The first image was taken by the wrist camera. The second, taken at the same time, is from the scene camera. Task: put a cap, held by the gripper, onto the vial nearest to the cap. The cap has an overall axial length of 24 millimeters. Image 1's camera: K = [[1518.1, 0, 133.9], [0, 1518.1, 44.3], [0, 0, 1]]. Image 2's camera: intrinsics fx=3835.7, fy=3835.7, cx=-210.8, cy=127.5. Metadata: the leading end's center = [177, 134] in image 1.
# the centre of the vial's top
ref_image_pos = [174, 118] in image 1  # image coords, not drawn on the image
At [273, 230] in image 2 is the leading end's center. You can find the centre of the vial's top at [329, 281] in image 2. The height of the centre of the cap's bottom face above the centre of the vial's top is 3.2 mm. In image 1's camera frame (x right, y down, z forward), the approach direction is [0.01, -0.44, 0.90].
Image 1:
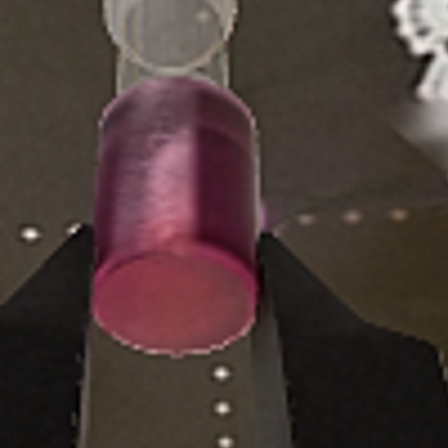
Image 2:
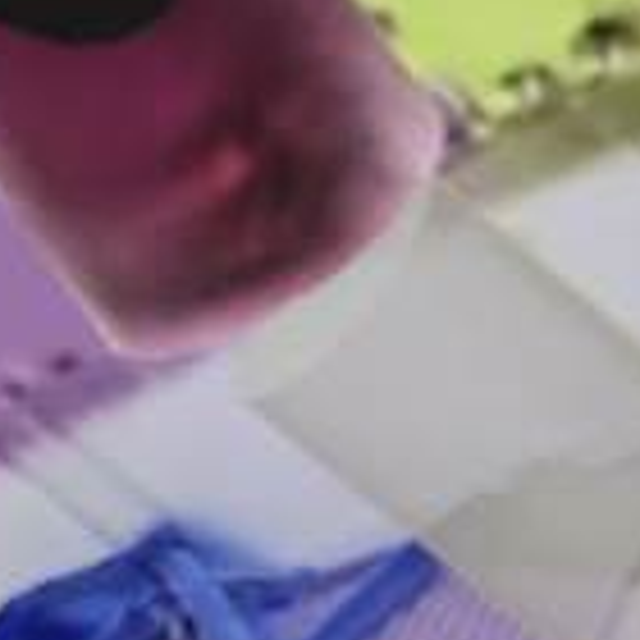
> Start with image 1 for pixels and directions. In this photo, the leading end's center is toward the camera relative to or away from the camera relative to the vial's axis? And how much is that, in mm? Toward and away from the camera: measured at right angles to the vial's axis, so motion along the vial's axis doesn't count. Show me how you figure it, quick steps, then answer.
Image 1: leading end at [177, 134], vial at [174, 118]
Image 2: leading end at [273, 230], vial at [329, 281]
Let g be the gap along the axis, d the offset away from image 1's camera, and s the offset to the right in image 1
s ≈ 0.3 mm
In image 1 it looks 1.7 mm out along the axis: 0.48 g + 0.87 d = 1.7
In image 2 it looks 3.1 mm out along the axis: 0.96 g - 0.05 d + 0.29 s = 3.1
Solving: g = 3.1 mm, d = 0.2 mm
Answer: away, 0.2 mm
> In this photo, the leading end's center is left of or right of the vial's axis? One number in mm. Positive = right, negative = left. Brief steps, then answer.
Leading end at [177, 134], vial at [174, 118]
Gap along the axis ≈ 3.2 mm
Pushed straight on, it lands at [177, 119]
Its miss has a component of 2.9 px right
Scale that way ≈ 9.19 px/mm
Offset = 2.9 / 9.19 = 0.3 mm
Answer: +0.3
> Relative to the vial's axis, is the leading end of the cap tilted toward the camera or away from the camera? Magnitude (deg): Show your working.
If it were straight, the cap would be seen about 30° from end-on
It's seen about 44° from end-on
Its rear end leans 44 - 30 = 14° away from the camera, so its leading end points toward the camera
Answer: toward, 14°
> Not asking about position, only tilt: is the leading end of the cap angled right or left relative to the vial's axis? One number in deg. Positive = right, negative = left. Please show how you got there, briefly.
Leading end at [177, 134]
20 mm back along its center line: [174, 278]
If it were straight, that would be at [181, 238]
The difference has a component of 8.2 px left
At about 10.41 px/mm, that's 8.2 / 10.41 = 0.8 mm
Its rear end leans asin(0.8 / 20) = 2° that way, so its leading end points right
Answer: +2
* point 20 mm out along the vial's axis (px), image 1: [177, 218]
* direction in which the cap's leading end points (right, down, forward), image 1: [0.04, -0.66, 0.75]
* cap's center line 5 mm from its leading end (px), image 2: [207, 138]
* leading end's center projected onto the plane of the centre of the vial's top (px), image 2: [330, 276]
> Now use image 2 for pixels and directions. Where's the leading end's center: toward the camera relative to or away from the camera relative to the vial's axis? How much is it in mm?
away, 0.3 mm
